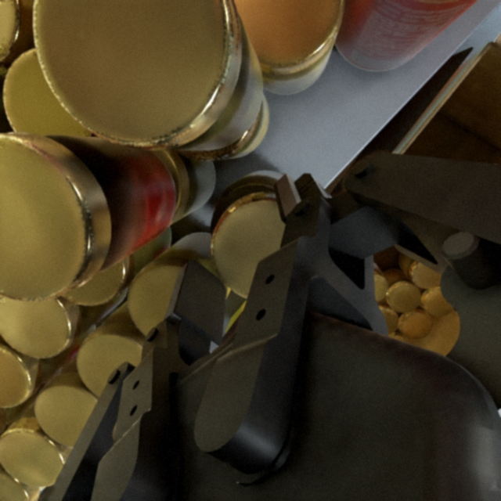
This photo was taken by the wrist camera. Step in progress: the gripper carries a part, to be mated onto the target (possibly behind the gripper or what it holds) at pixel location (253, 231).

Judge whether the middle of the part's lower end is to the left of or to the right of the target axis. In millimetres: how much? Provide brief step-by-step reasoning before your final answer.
Leading end at [267, 246], target at [253, 231]
Gap along the axis ≈ 9.7 mm
Pushed straight on, it lands at [269, 240]
Its miss has a component of 16.0 px to the right
Scale that way ≈ 2.02 px/mm
Offset = 16.0 / 2.02 = 7.9 mm
So: 7.9 mm right
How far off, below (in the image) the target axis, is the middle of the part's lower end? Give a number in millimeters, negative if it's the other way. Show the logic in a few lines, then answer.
Leading end at [267, 246], target at [253, 231]
Gap along the axis ≈ 9.7 mm
Pushed straight on, it lands at [269, 240]
Its miss has a component of 9.5 px toward the bottom of the picture
Scale that way ≈ 1.97 px/mm
Offset = 9.5 / 1.97 = 4.8 mm
So: +4.8
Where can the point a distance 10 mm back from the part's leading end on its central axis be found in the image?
[265, 253]
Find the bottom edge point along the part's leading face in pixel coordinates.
[267, 295]
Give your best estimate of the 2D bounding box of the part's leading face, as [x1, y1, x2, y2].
[214, 191, 323, 294]
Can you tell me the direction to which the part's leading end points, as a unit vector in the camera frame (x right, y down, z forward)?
[0.15, -0.34, 0.93]
